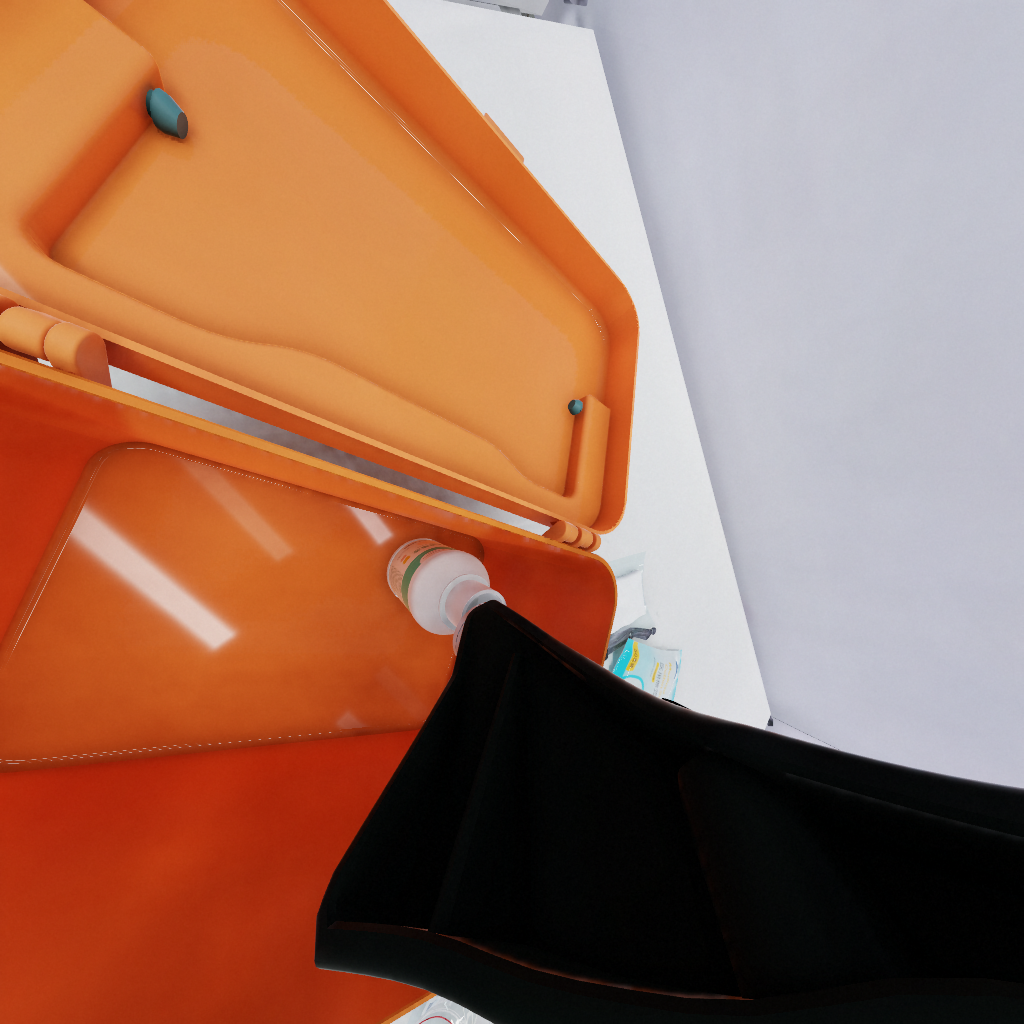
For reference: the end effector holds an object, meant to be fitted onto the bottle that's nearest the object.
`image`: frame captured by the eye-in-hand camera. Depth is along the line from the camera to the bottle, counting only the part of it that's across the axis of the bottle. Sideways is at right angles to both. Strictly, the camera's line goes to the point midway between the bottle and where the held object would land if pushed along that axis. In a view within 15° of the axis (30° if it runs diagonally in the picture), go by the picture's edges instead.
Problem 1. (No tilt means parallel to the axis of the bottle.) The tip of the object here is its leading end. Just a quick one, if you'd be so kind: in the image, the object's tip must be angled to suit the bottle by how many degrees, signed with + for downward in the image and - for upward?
+5°

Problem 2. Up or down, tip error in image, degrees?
Up 5°

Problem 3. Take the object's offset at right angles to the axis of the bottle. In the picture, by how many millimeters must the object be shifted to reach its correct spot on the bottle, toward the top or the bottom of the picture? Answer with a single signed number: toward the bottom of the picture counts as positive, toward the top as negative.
-6.1 mm
